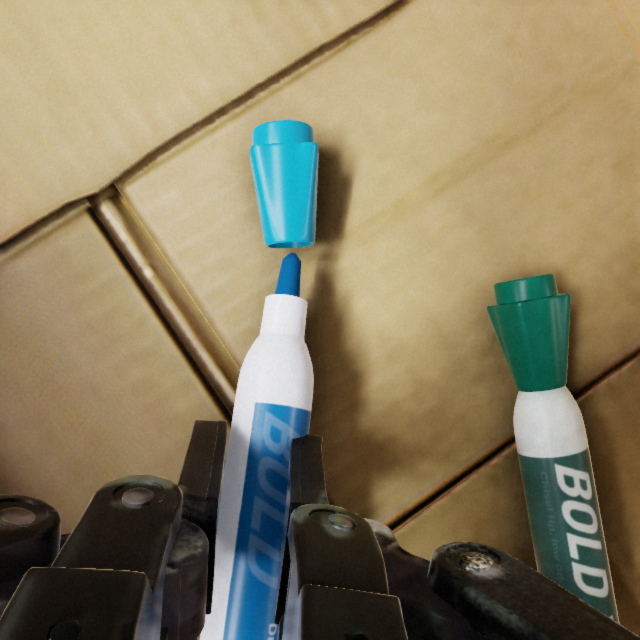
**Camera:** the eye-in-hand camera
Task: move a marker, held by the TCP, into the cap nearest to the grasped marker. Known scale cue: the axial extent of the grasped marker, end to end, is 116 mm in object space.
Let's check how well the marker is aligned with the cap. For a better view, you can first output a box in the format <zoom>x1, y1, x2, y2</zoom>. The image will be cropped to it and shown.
<zoom>200, 200, 390, 390</zoom>
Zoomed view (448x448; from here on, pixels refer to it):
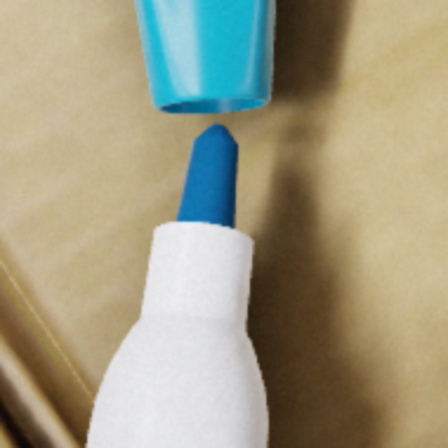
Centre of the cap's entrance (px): [212, 106]
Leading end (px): [218, 126]
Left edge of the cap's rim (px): [159, 109]
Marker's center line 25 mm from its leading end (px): [188, 363]
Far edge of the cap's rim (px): [212, 112]
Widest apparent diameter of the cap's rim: 104 px
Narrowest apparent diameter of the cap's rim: 13 px
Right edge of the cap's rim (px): [265, 102]
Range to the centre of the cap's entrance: 14.8 cm
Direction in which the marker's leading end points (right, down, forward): [0.11, -0.96, 0.26]
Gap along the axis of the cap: 2 mm
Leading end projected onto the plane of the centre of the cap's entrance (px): [216, 102]
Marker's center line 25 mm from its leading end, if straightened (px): [233, 369]
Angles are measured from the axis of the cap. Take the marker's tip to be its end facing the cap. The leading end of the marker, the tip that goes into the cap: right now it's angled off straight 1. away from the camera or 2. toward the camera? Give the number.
1
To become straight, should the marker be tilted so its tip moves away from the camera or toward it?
It should be tilted so its tip moves toward the camera.
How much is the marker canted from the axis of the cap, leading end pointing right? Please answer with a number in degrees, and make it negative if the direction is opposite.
10
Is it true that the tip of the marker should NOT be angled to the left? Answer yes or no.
no
